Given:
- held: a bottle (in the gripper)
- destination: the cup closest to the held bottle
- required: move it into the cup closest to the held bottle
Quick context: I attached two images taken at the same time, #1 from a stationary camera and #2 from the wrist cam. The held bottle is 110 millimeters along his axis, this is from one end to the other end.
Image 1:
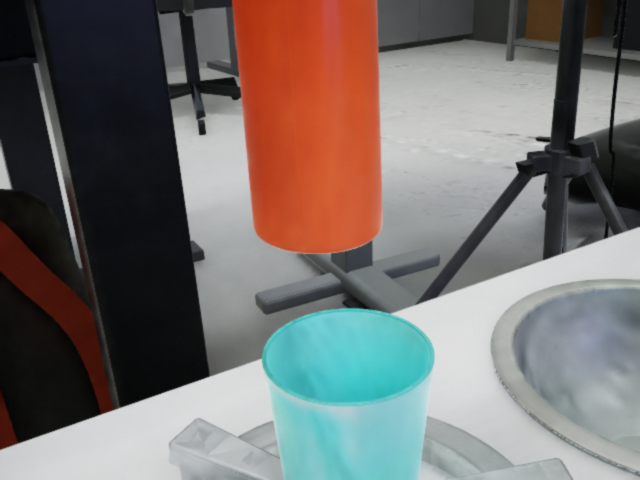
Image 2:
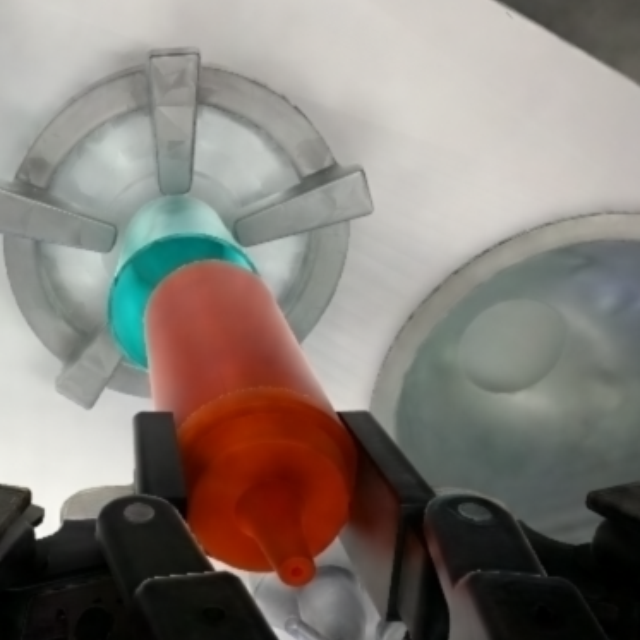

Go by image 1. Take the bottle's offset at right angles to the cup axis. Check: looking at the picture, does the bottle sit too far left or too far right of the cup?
Too far left
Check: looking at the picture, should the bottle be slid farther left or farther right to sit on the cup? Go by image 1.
Farther right
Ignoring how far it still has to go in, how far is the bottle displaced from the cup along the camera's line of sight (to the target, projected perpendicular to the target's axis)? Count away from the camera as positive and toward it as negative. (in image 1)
+8 mm
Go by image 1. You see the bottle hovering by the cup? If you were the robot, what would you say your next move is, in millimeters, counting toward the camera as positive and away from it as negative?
+8 mm
